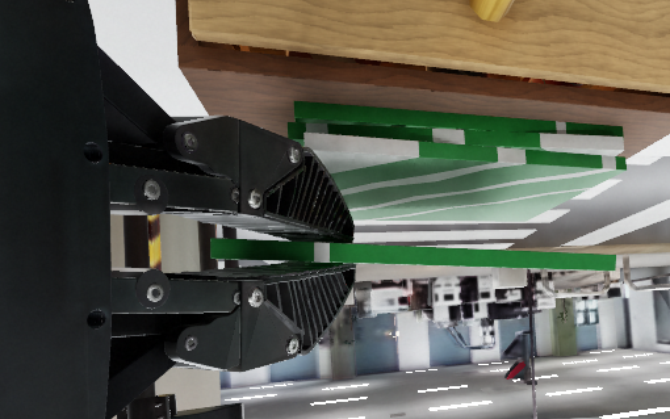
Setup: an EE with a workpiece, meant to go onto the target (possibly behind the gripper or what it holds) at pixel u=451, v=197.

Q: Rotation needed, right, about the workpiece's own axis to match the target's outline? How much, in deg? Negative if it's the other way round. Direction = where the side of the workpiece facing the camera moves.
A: 7.6
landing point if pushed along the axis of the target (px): (418, 186)

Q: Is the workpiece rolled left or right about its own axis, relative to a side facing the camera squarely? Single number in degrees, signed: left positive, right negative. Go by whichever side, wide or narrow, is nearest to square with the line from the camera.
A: -5.1
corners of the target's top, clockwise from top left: (303, 149), (628, 170), (526, 221), (307, 220)
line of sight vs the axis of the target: 75.1°

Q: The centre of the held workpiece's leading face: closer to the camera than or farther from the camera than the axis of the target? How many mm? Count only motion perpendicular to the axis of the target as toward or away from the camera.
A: Hard to tell from this view: probably between 28 mm closer and 16 mm closer. A closer look or another angle would help.
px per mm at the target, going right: 1.8
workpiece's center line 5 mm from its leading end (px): (422, 259)

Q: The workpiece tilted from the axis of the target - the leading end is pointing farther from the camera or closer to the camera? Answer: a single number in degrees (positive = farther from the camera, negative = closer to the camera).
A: -7.4

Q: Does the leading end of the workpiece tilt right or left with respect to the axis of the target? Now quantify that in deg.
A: 5.5° right
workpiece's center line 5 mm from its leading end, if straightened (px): (423, 259)
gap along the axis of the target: 32 mm
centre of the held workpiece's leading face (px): (422, 249)
